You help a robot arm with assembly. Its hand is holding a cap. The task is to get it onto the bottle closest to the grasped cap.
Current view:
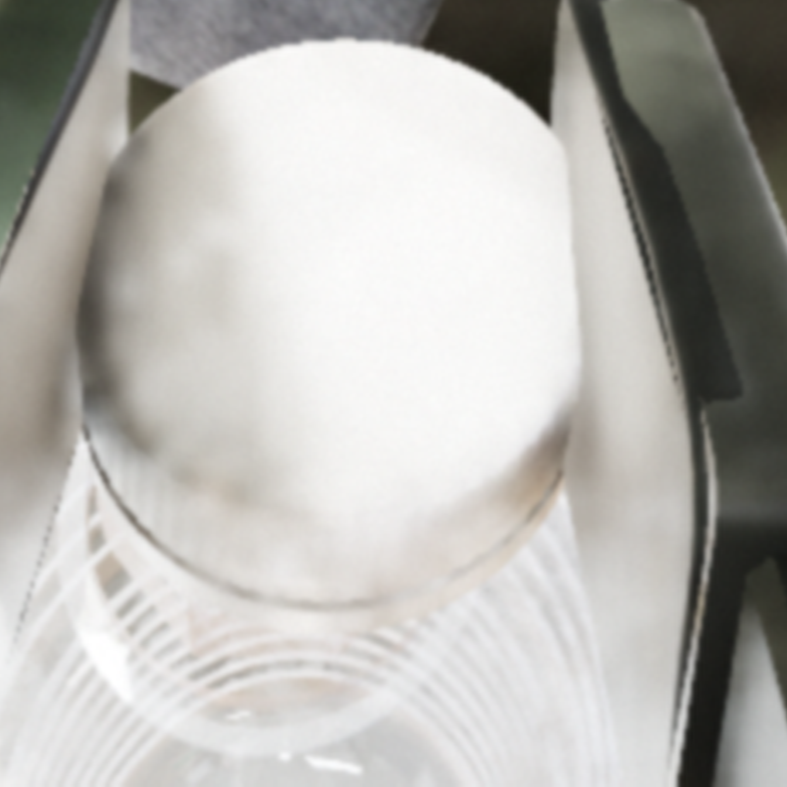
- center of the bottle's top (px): x=279, y=420
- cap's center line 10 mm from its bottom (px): x=343, y=257
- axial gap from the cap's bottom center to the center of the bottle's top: 12.9 mm
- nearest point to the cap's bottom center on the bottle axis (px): x=278, y=324
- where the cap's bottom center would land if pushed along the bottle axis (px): x=335, y=452
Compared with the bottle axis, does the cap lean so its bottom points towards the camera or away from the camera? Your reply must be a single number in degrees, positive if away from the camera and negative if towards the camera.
-4.9
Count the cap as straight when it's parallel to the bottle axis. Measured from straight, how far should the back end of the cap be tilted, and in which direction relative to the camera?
4.9°, toward the camera
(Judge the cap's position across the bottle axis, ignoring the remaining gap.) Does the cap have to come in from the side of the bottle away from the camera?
No
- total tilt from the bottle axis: 4.9°
